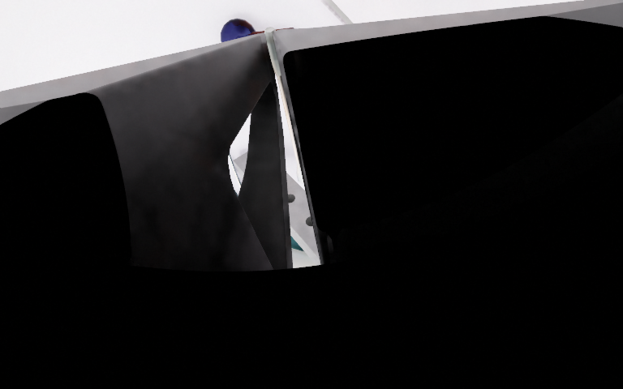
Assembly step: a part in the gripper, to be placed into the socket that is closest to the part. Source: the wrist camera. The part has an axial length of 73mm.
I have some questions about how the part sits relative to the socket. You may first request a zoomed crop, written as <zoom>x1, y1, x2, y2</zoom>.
<zoom>250, 130, 370, 250</zoom>
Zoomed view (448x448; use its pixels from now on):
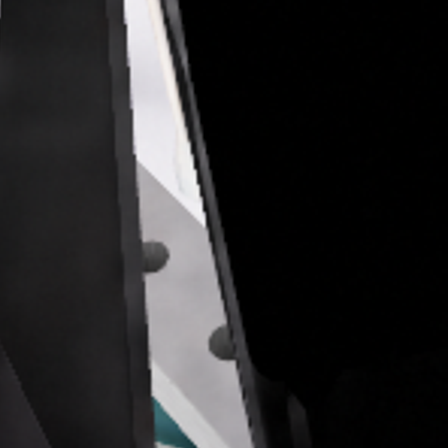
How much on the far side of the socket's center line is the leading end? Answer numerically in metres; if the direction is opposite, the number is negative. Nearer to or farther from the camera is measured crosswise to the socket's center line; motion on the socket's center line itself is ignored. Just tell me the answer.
0.003
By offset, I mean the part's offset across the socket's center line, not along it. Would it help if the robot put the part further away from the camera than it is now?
No
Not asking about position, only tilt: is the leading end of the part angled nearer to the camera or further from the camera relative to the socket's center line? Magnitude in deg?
Further, 7°
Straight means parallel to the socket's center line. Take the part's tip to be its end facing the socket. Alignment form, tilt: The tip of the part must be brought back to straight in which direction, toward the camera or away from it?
The tip must be brought back 7° toward the camera.
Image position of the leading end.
(198, 194)
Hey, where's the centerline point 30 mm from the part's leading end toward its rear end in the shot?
(164, 38)
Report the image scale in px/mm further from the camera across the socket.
6.0
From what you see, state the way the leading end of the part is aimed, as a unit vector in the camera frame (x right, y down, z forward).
[0.09, 0.48, 0.87]
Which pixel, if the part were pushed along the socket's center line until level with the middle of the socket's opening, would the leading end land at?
(226, 327)
